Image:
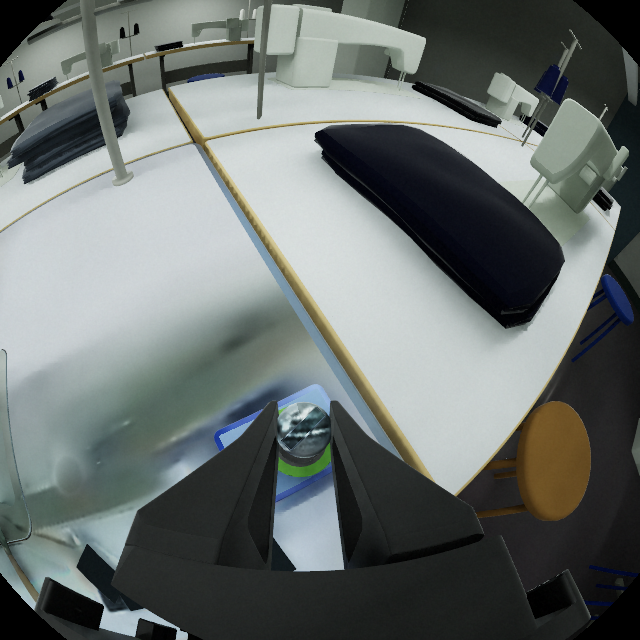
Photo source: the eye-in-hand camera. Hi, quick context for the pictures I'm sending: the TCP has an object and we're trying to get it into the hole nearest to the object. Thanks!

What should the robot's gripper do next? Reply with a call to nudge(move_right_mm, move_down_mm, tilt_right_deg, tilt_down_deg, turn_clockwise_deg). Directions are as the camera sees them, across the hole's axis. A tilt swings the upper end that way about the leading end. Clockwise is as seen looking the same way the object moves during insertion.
nudge(-0.1, 1.7, 5, -1, 0)

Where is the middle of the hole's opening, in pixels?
(299, 440)

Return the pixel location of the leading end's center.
(304, 431)

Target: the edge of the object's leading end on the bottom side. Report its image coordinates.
(303, 458)

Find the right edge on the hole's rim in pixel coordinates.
(323, 440)

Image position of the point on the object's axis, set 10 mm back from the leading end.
(303, 429)

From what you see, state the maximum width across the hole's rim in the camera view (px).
47 px

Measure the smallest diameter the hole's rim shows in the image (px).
45 px

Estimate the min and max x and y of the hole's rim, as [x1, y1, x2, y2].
[276, 417, 323, 463]

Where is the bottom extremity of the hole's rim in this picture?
(299, 463)

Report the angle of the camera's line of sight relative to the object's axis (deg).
7°

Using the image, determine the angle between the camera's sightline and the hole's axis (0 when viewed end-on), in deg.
7°

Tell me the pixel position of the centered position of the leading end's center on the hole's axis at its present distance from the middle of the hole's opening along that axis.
(303, 435)

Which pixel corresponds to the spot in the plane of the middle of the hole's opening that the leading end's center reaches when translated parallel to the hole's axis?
(300, 437)

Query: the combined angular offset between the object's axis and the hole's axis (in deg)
5°
